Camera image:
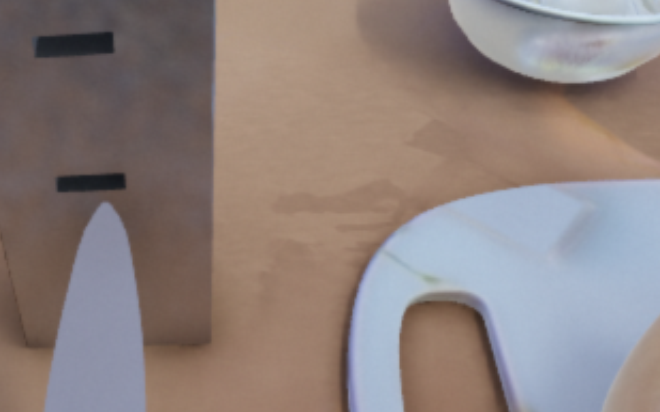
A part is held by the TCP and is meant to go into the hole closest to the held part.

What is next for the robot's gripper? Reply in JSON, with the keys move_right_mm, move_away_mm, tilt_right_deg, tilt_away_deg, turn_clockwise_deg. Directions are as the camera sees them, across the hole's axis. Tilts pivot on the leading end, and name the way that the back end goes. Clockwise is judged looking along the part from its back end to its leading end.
{"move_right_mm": -4.2, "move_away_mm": 5.7, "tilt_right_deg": 0, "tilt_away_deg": -3, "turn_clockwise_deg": -11}
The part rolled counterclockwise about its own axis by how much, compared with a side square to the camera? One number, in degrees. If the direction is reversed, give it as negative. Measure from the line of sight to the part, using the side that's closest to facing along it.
-5.2
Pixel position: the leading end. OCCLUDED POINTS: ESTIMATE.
(105, 202)
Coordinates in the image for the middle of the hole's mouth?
(90, 183)
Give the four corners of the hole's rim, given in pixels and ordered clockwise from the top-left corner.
(54, 176), (124, 173), (126, 189), (57, 192)
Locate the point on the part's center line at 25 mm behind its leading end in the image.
(102, 280)
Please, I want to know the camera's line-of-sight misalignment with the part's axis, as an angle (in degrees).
46.0
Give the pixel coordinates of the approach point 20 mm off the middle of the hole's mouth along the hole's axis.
(87, 236)
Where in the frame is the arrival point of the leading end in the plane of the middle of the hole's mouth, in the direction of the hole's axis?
(107, 167)
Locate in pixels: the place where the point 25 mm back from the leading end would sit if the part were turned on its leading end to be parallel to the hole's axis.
(103, 276)
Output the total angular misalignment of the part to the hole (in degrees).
3.4
